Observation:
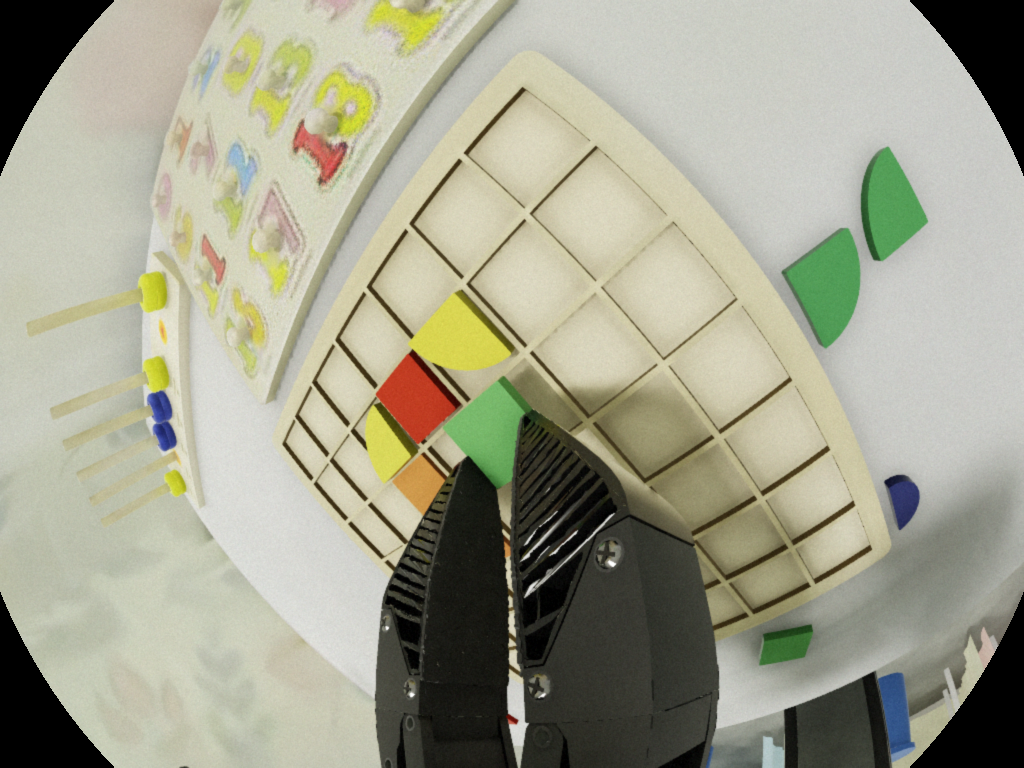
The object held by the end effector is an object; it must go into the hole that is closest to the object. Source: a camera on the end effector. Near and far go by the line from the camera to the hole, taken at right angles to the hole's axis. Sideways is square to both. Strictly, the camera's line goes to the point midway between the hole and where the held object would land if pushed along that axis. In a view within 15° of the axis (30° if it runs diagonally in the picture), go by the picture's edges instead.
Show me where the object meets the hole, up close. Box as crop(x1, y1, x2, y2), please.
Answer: crop(430, 280, 660, 510)
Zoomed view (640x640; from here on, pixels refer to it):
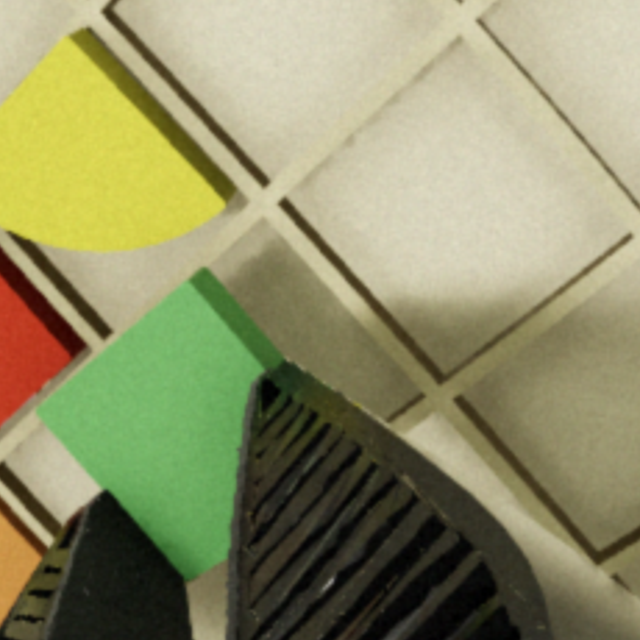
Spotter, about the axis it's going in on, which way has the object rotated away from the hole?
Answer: Clockwise
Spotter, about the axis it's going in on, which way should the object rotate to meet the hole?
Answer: Counterclockwise
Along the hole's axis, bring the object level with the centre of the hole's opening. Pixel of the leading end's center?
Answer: (240, 378)
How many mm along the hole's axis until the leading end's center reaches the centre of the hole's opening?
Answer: 12 mm
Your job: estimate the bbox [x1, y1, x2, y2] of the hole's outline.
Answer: [113, 213, 428, 515]
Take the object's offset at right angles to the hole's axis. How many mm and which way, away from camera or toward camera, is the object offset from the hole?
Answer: 2 mm away from the camera.
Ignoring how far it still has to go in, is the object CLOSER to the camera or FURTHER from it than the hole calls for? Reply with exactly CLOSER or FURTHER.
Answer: FURTHER
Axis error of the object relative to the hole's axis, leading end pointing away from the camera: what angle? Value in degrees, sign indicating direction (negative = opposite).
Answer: 1
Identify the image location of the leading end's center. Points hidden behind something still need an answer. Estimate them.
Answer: (202, 423)
